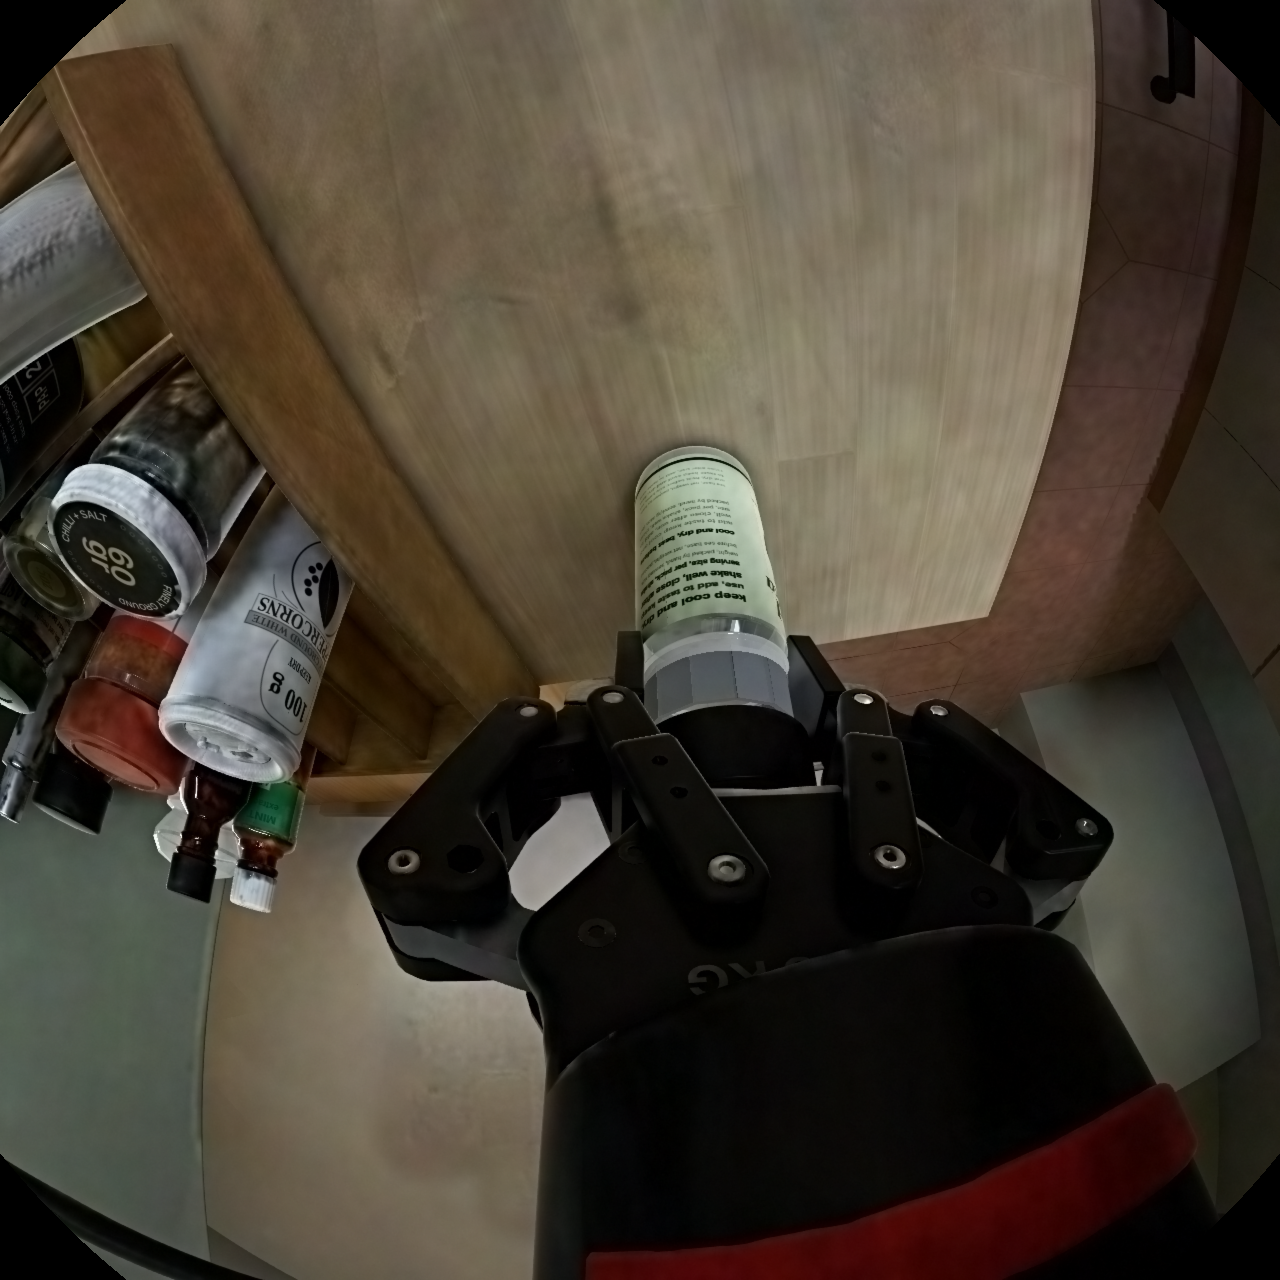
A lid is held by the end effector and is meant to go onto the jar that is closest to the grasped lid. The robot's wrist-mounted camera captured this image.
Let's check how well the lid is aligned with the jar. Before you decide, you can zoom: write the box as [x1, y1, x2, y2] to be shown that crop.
[540, 550, 840, 850]
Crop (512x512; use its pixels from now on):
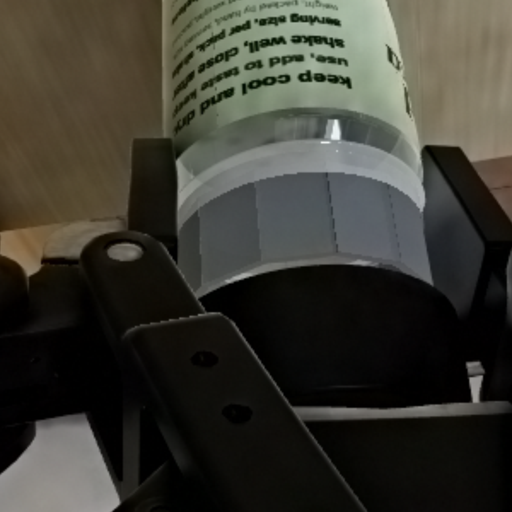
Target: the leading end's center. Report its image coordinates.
[309, 347]
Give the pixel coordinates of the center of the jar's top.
[307, 316]
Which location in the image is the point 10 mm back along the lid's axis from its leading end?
[314, 403]
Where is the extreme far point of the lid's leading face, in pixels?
[315, 410]
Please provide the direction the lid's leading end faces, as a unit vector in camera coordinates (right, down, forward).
[-0.01, -0.76, 0.65]
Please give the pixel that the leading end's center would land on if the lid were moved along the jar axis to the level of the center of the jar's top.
[305, 311]
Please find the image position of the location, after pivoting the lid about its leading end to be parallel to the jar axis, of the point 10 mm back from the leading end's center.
[314, 405]
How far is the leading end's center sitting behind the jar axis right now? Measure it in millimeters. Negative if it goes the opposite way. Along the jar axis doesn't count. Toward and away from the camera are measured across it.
-2.0
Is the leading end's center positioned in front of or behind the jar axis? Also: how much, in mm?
in front, 2.0 mm
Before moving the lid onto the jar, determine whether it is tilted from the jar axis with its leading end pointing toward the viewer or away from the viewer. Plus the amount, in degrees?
away, 4 degrees
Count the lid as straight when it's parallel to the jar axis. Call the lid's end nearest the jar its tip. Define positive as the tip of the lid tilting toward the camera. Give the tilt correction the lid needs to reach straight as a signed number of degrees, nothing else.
4
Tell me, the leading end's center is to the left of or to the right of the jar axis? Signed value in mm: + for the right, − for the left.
-0.3
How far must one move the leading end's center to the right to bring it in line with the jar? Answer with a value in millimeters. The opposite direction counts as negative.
0.3
